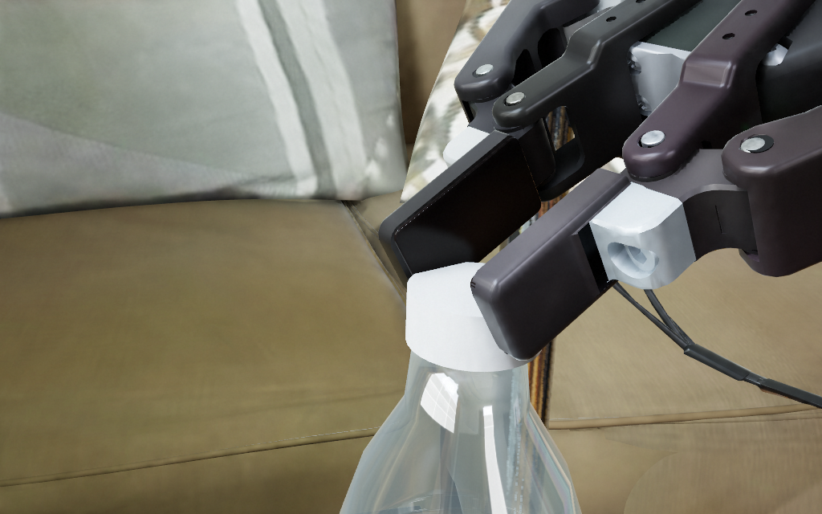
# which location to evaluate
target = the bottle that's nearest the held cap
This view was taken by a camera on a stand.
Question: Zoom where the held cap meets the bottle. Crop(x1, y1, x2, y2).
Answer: crop(330, 240, 590, 500)
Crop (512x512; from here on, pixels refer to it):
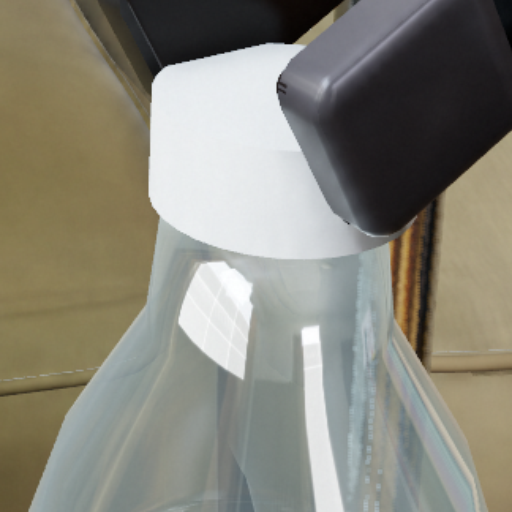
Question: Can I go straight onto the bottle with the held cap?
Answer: Not yet. Shift the held cap 1 mm left and 2 mm towards the camera. Then slide it straight on.
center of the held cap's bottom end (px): [282, 194]
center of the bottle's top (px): [273, 223]
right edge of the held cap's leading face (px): [418, 203]
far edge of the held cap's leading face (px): [285, 138]
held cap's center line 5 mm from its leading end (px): [285, 152]
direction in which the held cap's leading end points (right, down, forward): [-0.03, 0.93, 0.35]
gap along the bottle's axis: 3 mm
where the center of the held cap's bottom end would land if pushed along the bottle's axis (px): [281, 217]
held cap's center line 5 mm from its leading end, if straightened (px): [284, 152]
